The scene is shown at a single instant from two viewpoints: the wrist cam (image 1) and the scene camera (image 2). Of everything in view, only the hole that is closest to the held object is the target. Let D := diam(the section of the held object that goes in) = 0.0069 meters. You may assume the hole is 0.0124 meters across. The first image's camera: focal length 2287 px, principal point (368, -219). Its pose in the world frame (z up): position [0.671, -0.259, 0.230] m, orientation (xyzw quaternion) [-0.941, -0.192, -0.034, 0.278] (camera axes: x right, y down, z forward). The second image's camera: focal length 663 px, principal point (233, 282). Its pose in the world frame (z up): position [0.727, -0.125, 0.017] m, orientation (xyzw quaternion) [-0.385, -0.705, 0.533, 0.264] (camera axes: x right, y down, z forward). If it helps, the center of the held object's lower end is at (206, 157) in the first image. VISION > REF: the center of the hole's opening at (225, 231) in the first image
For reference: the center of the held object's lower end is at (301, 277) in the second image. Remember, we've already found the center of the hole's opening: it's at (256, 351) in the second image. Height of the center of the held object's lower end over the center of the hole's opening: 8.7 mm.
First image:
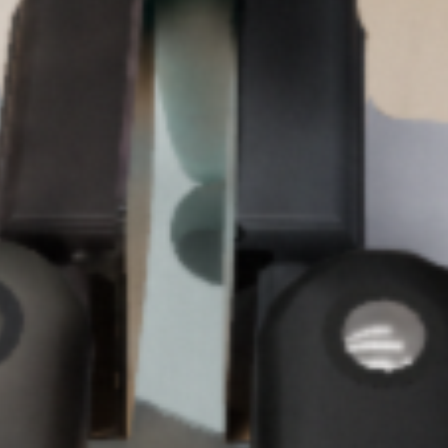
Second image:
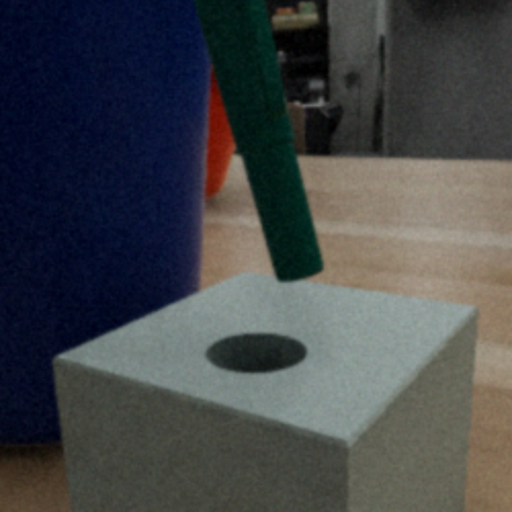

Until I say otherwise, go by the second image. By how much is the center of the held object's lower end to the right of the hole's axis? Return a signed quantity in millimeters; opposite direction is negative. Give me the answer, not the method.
+5.7
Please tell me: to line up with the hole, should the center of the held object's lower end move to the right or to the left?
Left
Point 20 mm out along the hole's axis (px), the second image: (251, 189)
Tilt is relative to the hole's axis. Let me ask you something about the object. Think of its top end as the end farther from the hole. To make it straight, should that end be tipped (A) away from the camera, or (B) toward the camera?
B
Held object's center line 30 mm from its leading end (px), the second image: (235, 29)
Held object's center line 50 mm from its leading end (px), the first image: (204, 91)
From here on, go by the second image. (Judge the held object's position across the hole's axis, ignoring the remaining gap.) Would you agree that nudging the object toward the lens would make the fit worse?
No
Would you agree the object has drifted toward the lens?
No
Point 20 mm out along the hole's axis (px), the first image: (248, 166)
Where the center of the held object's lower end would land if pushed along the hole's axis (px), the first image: (197, 186)
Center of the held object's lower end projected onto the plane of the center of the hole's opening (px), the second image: (301, 343)
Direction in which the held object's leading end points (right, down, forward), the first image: [-0.06, 0.28, 0.96]
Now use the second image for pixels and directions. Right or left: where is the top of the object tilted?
left
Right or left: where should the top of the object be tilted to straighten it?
right
